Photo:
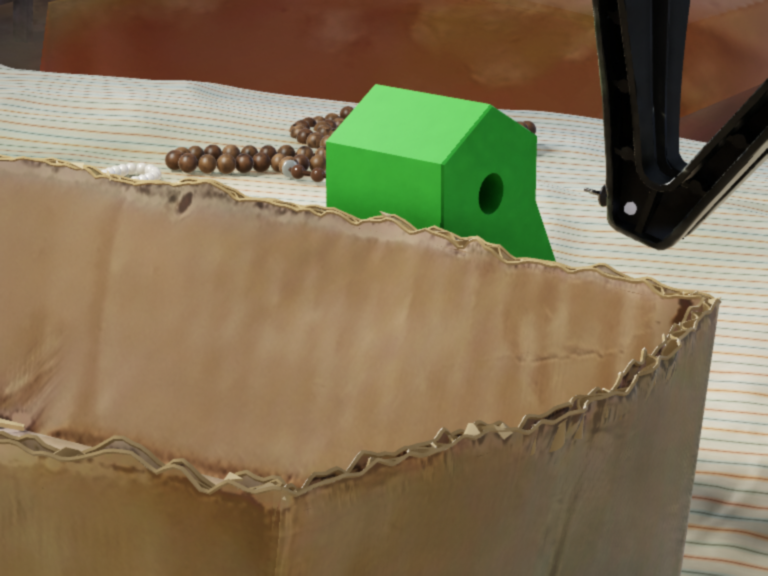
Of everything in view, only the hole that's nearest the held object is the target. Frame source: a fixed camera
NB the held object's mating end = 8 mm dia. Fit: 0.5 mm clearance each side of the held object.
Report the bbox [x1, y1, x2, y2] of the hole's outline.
[478, 172, 503, 214]
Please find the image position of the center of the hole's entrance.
[491, 193]
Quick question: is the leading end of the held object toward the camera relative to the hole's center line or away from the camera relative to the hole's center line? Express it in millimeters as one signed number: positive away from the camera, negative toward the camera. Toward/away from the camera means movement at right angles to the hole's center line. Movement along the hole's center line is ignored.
-6
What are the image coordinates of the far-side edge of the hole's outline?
[502, 196]
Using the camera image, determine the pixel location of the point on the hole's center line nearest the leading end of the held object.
[595, 215]
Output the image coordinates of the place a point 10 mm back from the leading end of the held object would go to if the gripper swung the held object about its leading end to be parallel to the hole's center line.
[625, 197]
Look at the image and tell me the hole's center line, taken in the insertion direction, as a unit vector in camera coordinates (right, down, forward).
[-0.78, -0.19, 0.60]
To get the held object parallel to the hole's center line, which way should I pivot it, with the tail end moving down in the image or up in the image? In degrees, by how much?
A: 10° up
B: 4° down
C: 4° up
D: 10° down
C
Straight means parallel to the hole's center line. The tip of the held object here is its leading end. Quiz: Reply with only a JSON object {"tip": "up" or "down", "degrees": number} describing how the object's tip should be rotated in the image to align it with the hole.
{"tip": "down", "degrees": 4}
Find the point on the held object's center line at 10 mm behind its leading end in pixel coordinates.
[624, 200]
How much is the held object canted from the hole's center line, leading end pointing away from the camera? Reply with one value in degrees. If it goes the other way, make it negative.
-1
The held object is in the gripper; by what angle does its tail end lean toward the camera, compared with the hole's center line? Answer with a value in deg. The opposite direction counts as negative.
-1
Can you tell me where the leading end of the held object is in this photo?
[584, 189]
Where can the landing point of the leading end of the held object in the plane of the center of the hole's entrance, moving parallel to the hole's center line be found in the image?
[479, 168]
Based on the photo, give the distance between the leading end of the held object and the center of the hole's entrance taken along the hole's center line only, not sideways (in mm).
27 mm
